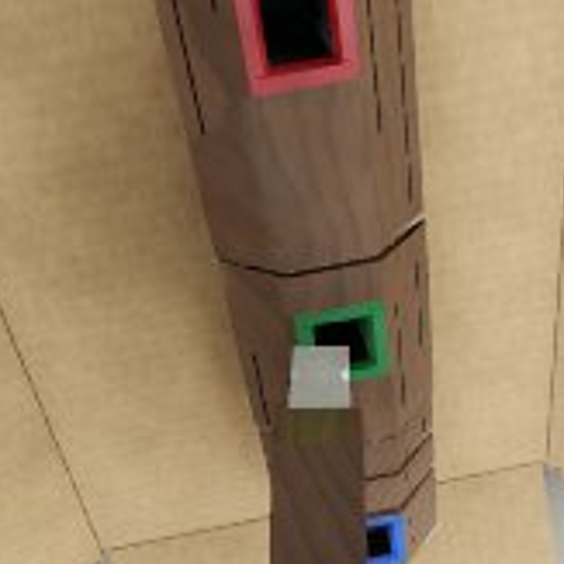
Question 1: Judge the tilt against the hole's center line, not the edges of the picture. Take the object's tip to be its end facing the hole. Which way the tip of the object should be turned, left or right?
It should be turned to the left.
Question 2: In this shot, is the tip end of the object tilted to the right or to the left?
It's tilted to the right.
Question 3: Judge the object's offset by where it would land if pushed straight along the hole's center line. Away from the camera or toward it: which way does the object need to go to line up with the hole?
away
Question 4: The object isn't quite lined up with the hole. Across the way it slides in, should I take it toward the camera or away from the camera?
away
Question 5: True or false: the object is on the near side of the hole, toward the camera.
True
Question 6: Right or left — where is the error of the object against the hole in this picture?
Left
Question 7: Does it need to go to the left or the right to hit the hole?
right
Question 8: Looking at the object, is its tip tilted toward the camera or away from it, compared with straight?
away
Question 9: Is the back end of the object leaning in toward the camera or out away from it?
toward
